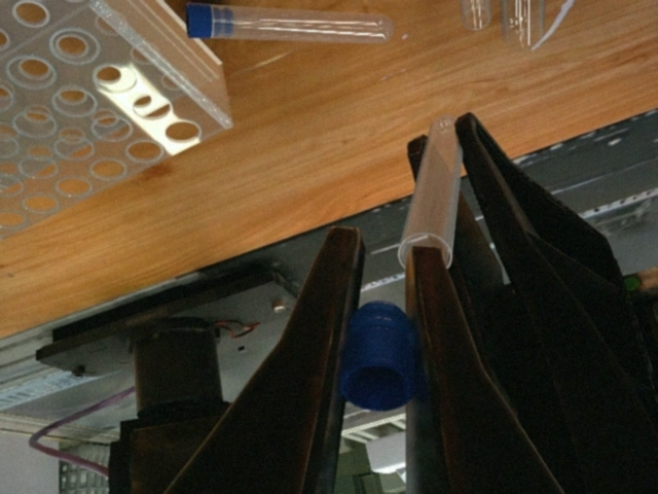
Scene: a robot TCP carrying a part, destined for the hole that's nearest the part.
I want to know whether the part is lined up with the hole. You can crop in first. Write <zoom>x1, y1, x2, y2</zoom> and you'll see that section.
<zoom>280, 150, 540, 410</zoom>
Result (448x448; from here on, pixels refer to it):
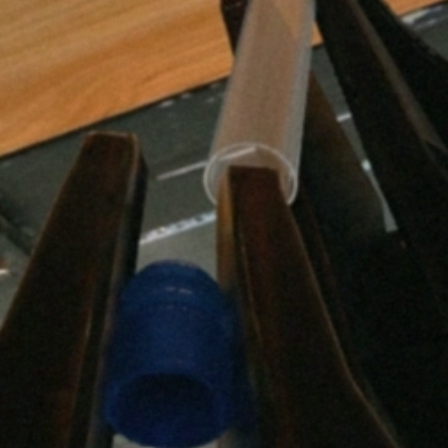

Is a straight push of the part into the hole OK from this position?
No. Tilt the part's tail end 8° to the left and 4° toward the viewer, pivoting on its leading end. Shift the part 6.2 mm to the right and 1.4 mm away from the viewer. Then slide it straight in.
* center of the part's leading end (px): [173, 289]
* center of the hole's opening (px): [249, 182]
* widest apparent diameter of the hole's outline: 88 px
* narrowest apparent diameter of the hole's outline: 72 px
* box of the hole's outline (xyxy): [206, 145, 293, 217]
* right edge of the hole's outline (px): [293, 191]
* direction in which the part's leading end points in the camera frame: [0.10, -0.62, 0.78]
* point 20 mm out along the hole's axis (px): [232, 279]

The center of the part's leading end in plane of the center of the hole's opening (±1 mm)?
no
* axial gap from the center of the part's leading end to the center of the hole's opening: 25.8 mm
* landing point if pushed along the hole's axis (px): [205, 163]
